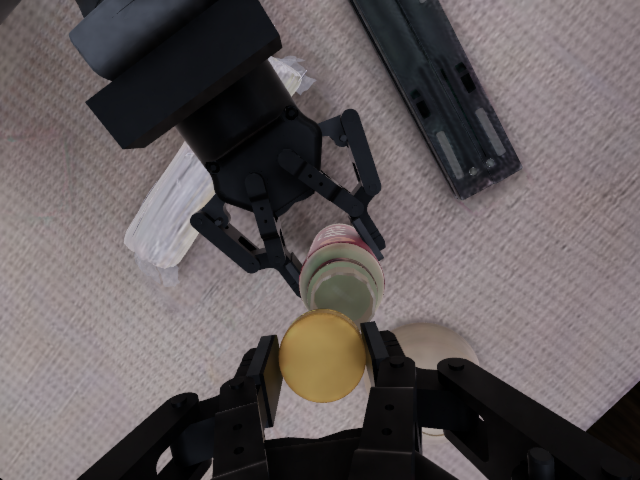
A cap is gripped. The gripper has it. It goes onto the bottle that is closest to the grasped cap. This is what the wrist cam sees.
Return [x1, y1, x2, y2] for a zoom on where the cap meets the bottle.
[220, 210, 450, 440]
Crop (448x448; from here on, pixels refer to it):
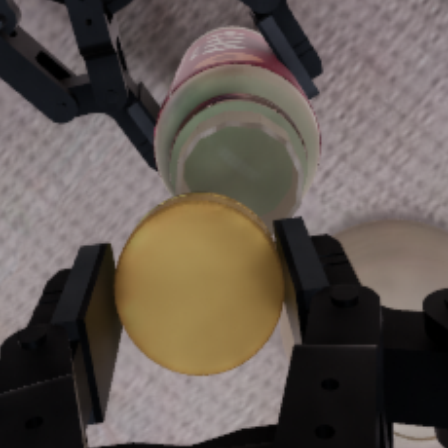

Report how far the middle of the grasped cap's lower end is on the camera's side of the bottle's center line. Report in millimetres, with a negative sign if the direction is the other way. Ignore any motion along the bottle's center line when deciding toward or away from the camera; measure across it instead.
-19.3

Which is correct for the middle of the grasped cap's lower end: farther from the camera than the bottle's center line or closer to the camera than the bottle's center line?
farther

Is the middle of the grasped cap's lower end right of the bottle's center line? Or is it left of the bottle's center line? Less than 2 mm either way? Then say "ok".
left

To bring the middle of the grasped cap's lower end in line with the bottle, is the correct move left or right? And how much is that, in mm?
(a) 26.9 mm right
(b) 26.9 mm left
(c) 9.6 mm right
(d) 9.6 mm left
c

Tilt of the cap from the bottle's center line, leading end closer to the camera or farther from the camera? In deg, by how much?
farther, 14.2°

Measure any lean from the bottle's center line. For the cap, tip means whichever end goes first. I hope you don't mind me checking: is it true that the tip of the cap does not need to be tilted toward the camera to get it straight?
No

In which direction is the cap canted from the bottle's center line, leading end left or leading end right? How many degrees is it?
0.0°
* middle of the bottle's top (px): [239, 184]
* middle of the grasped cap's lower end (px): [201, 272]
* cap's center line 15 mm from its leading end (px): [199, 285]
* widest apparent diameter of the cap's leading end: 163 px
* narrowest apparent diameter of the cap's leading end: 158 px
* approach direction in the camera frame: [0.04, -0.15, 0.99]
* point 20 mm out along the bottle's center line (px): [241, 212]
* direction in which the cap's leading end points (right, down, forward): [0.04, 0.10, 0.99]
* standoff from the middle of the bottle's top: 11.3 mm
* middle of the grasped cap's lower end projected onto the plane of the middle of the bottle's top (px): [202, 253]
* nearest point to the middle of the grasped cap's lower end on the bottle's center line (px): [240, 199]
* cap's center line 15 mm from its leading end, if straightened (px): [199, 301]
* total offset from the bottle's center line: 21.5 mm
